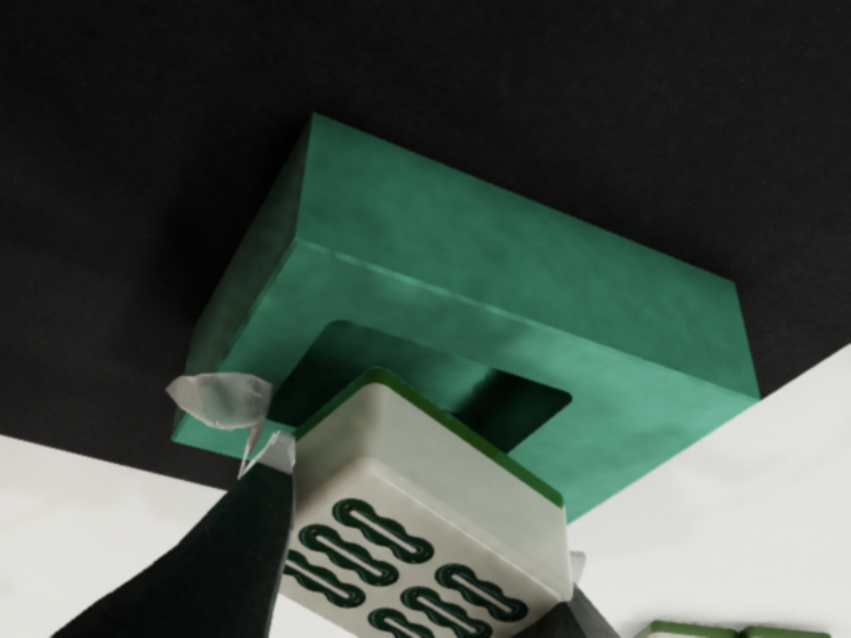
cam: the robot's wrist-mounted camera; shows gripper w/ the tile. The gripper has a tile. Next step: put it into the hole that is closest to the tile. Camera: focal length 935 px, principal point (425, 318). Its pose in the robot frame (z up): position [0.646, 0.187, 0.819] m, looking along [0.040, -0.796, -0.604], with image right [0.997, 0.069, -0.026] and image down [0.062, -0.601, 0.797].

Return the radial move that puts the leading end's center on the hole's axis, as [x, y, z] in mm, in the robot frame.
[-0.2, 7.4, 0.0]
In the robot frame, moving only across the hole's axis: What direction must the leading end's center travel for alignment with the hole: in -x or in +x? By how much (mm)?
-x, 0.2 mm
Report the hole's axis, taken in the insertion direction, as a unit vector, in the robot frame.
[0.00, 0.00, -1.00]
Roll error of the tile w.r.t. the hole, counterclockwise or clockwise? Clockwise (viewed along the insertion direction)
clockwise
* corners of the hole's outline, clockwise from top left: (333, 315), (579, 395), (477, 477), (257, 417)
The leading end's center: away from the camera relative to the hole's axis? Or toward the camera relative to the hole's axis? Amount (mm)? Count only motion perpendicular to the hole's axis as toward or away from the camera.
away, 7.4 mm
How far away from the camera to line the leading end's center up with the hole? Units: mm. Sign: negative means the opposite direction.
-7.4
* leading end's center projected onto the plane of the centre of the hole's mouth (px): (413, 428)
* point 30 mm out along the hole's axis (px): (407, 574)
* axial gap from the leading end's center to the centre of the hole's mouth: 10.3 mm
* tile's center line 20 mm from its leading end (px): (404, 576)
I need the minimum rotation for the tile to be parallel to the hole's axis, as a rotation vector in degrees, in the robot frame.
[16, 2, 0]
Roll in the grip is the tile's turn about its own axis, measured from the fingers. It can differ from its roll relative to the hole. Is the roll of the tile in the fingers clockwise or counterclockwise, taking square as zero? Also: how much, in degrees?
clockwise, 13°
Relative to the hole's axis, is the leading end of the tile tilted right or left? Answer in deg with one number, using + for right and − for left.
1
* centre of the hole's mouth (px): (414, 406)
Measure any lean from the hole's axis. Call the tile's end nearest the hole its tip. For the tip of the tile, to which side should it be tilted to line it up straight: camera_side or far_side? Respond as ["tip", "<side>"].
["tip", "camera_side"]
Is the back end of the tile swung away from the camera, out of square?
No
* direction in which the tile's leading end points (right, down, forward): [0.04, -0.60, 0.80]
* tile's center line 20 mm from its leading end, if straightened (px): (406, 594)
